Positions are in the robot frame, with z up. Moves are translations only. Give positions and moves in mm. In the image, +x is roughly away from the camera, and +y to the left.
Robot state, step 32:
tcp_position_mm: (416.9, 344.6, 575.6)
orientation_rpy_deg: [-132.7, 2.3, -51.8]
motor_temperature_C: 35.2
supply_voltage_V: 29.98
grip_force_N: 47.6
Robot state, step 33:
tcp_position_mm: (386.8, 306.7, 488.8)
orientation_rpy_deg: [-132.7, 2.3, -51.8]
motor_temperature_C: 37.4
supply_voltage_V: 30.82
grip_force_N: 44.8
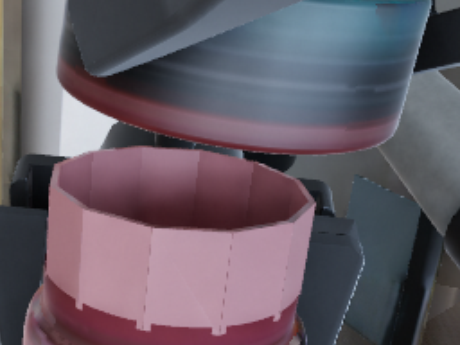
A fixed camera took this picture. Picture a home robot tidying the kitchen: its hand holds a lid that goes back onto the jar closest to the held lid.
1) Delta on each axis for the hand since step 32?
(-30.1, -37.9, -86.8)
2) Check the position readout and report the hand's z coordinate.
488.8
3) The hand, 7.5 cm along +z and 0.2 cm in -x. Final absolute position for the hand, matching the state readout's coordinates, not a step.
(384.8, 306.7, 563.8)
